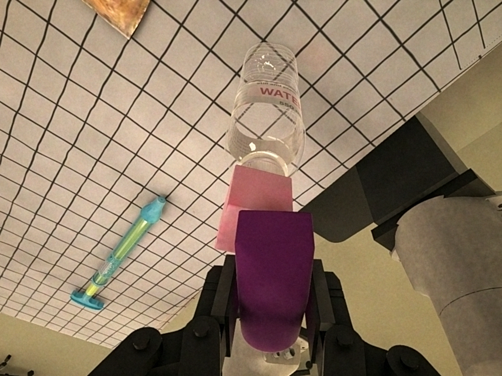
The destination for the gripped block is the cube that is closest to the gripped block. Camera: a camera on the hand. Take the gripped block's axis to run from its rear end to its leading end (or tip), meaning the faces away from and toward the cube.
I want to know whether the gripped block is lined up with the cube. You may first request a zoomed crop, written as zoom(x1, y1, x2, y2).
zoom(150, 130, 390, 370)
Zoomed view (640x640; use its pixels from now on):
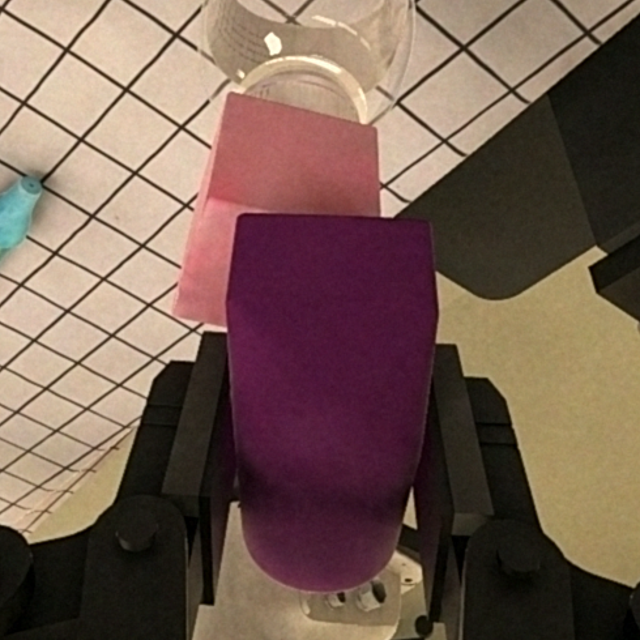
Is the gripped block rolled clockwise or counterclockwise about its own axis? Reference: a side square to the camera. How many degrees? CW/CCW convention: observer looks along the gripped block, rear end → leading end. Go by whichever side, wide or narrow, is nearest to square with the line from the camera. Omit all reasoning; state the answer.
Clockwise, 1 deg
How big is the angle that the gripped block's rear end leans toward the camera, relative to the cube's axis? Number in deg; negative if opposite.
-4
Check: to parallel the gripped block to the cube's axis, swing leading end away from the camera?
Yes
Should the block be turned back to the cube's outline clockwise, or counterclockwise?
clockwise
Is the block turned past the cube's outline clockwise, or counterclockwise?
counterclockwise
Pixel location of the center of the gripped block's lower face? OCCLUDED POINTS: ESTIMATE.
(326, 325)
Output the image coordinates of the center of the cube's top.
(270, 282)
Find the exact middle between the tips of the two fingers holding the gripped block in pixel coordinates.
(326, 402)
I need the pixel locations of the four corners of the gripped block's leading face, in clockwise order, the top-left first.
(235, 208), (432, 217), (395, 414), (248, 404)
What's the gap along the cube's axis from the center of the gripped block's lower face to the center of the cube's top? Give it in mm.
9.6 mm
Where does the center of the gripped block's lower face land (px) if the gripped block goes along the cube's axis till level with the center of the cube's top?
(327, 285)
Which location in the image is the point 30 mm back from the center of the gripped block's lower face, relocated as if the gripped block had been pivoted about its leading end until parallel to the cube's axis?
(324, 479)
